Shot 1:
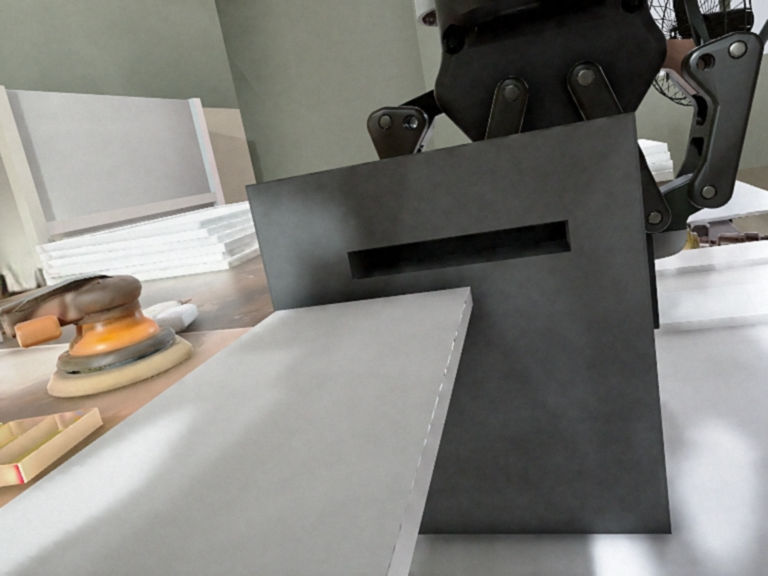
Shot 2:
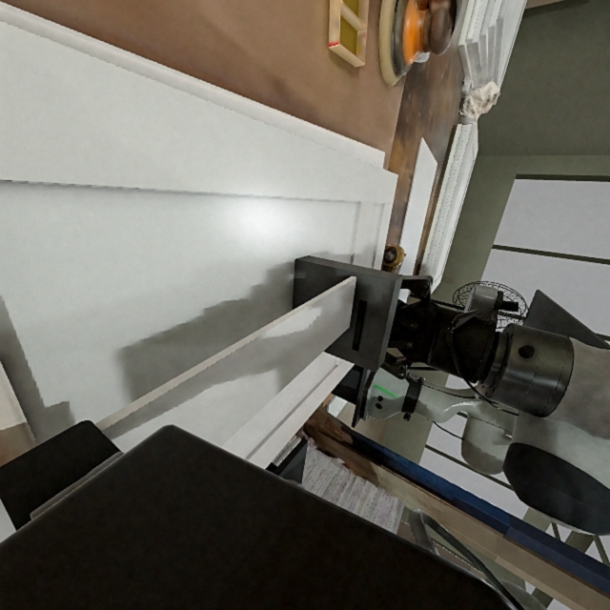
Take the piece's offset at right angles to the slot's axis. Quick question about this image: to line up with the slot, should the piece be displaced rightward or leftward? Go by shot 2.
It should be displaced rightward.

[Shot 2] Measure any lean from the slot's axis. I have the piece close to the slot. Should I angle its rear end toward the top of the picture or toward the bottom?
Top

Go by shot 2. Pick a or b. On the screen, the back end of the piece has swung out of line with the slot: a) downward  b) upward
a

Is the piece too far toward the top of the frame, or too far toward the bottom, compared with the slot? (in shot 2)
Too far toward the top
